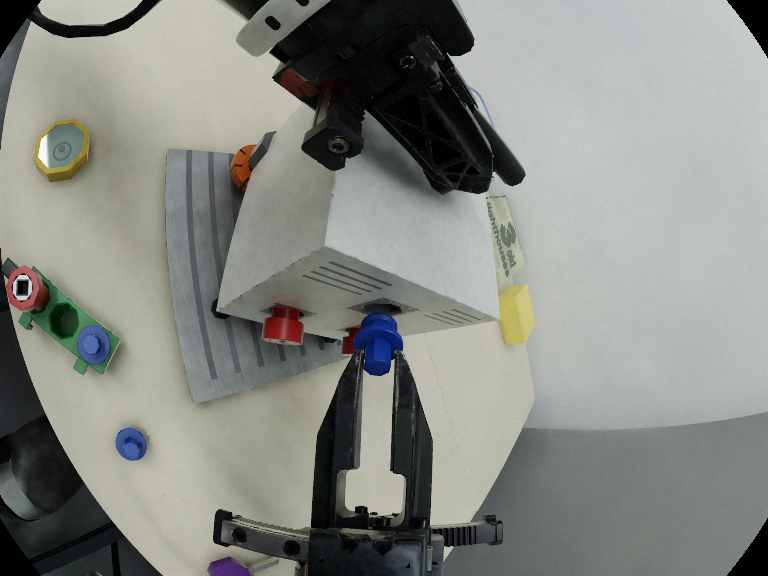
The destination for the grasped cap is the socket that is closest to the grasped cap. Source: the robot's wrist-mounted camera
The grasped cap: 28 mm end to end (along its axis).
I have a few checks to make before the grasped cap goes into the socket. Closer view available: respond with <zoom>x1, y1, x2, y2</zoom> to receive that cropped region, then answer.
<zoom>320, 270, 440, 390</zoom>
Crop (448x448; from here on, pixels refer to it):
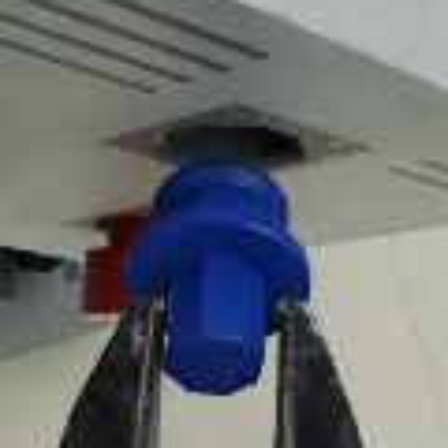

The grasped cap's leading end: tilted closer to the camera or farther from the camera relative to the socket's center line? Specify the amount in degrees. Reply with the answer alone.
farther, 34°

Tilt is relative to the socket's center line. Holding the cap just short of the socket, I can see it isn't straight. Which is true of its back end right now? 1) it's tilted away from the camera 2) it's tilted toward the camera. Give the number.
2

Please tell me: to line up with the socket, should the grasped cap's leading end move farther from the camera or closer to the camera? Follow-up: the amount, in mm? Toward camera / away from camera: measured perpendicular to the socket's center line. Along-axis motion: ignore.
farther, 2 mm
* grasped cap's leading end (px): x=220, y=201
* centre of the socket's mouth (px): x=230, y=145
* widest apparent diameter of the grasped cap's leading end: 130 px
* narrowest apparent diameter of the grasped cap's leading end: 94 px
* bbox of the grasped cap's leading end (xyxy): [156, 152, 285, 247]
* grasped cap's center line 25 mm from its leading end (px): x=214, y=347
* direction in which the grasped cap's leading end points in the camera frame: [0.02, -0.59, 0.81]
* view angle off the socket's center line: 74°
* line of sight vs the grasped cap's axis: 43°
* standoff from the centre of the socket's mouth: 8 mm
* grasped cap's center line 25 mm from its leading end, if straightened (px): x=213, y=391
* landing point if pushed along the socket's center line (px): x=223, y=141
